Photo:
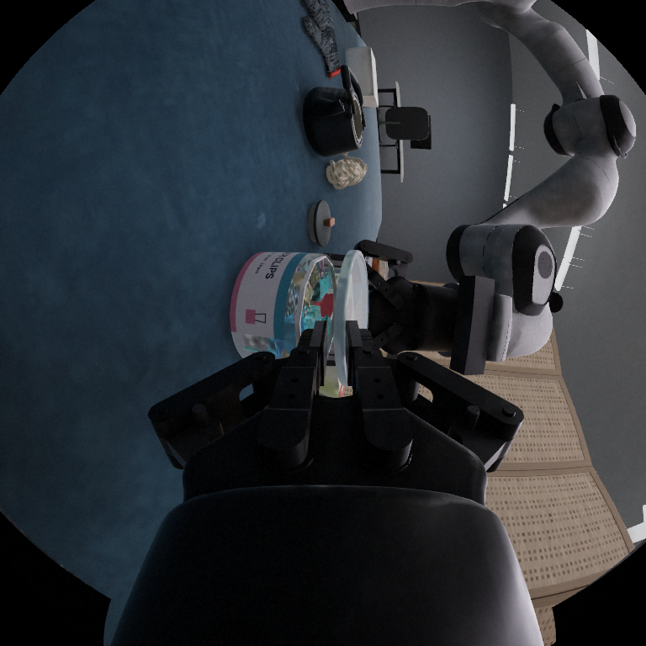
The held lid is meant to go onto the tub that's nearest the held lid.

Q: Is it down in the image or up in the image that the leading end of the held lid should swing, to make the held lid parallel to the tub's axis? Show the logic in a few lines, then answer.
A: Leading end at [351, 318]
10 mm back along its center line: [364, 318]
If it were straight, that would be at [364, 319]
The difference has a component of 0.7 px up in the image
At about 1.34 px/mm, that's 0.7 / 1.34 = 0.5 mm
Its back end leans asin(0.5 / 10) = 3° that way, so its leading end points down in the image
So: Up
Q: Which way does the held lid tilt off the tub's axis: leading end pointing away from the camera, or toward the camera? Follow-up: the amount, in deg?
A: 0 degrees
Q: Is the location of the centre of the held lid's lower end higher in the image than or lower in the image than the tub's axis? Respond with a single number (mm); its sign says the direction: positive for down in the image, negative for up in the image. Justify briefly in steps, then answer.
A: Leading end at [351, 318], tub at [322, 315]
Gap along the axis ≈ 24.8 mm
Pushed straight on, it lands at [320, 315]
Its miss has a component of 0.4 px up in the image
Scale that way ≈ 1.27 px/mm
Offset = 0.4 / 1.27 = 0.3 mm
So: -0.3
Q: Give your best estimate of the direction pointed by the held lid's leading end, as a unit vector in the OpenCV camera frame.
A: [-0.95, -0.05, 0.30]
